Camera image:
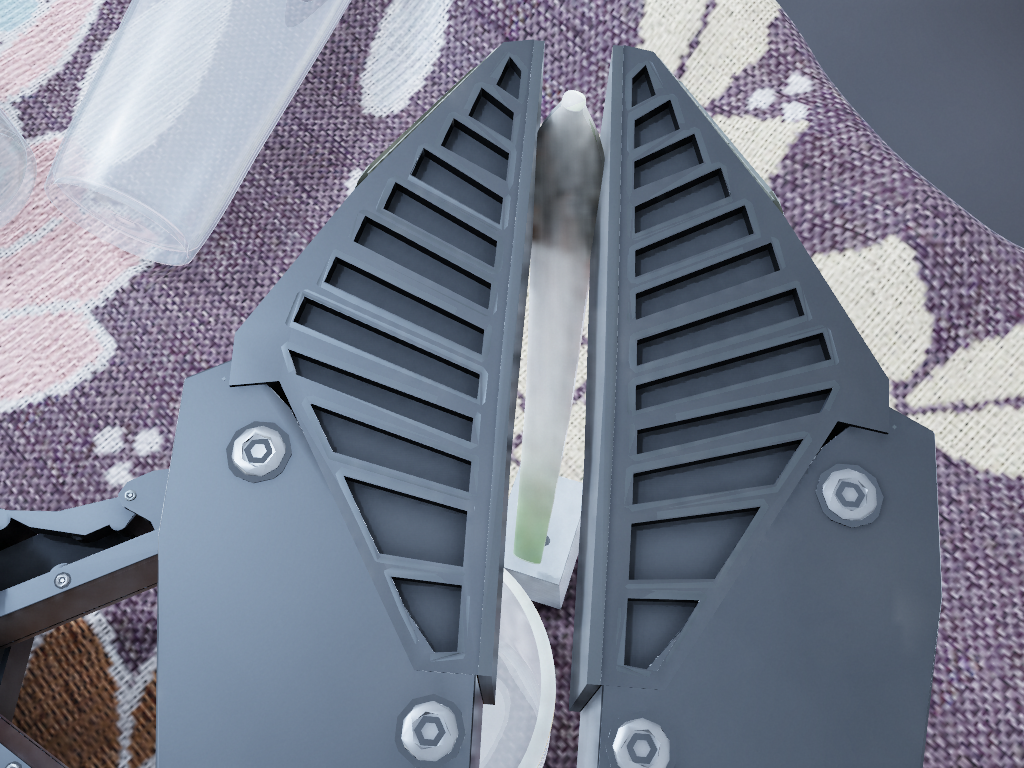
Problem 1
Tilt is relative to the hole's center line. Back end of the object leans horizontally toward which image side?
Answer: Right
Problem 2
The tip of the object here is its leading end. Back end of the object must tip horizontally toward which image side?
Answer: Left
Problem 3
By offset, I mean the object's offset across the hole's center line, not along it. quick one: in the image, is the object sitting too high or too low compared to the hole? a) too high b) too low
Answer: b
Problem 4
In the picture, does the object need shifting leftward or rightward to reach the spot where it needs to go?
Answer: It needs shifting rightward.
